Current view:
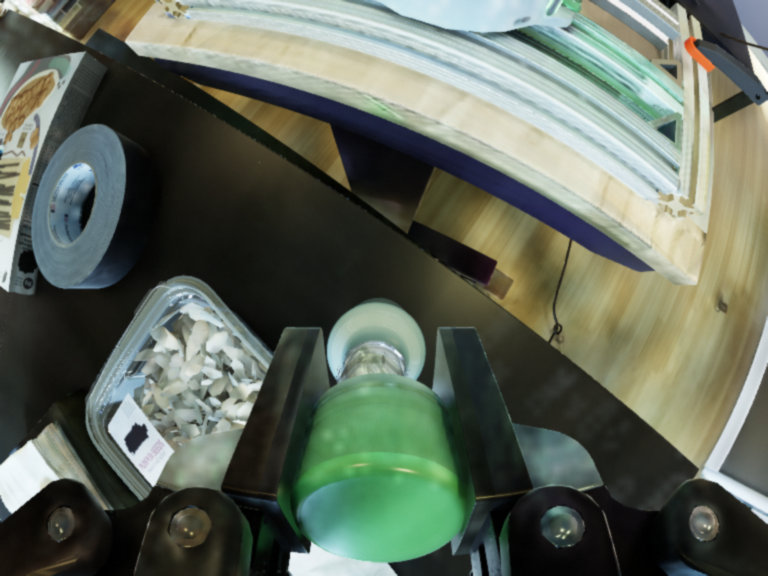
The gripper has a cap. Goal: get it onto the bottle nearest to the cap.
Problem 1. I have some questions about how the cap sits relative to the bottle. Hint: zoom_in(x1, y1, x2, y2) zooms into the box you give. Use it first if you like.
zoom_in(290, 270, 560, 540)
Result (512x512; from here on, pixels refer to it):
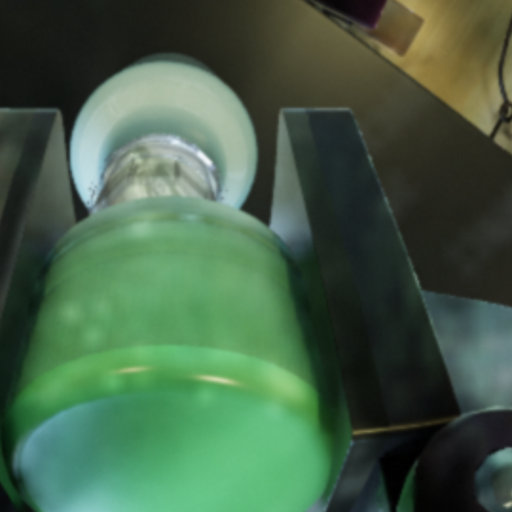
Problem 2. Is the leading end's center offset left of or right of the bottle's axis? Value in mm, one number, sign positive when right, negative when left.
+2.4
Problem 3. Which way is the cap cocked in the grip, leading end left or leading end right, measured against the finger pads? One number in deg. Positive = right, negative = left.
0
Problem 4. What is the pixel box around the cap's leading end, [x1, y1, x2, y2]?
[37, 193, 306, 399]
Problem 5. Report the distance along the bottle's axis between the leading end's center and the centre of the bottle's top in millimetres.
36.6 mm
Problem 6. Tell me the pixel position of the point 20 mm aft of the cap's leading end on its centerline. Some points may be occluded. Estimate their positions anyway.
(169, 478)
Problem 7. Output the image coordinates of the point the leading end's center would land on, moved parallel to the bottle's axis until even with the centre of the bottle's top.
(173, 208)
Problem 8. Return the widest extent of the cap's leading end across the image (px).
270 px
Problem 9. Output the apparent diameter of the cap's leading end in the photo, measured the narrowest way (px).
205 px
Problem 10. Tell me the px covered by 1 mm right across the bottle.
6.7
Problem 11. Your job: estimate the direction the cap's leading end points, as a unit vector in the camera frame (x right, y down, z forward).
[0.00, -0.25, 0.97]
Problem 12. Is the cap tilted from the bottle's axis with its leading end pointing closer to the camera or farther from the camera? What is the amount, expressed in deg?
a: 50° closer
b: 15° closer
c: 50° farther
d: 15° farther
b
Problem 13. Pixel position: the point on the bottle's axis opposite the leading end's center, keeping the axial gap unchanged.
(142, 352)
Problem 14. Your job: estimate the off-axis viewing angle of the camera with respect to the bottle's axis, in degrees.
18°
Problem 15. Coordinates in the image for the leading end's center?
(171, 309)
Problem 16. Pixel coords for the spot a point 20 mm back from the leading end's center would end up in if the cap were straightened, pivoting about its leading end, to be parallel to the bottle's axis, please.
(169, 428)
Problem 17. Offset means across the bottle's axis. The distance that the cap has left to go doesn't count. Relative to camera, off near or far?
Near
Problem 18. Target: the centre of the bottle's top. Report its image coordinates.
(154, 238)
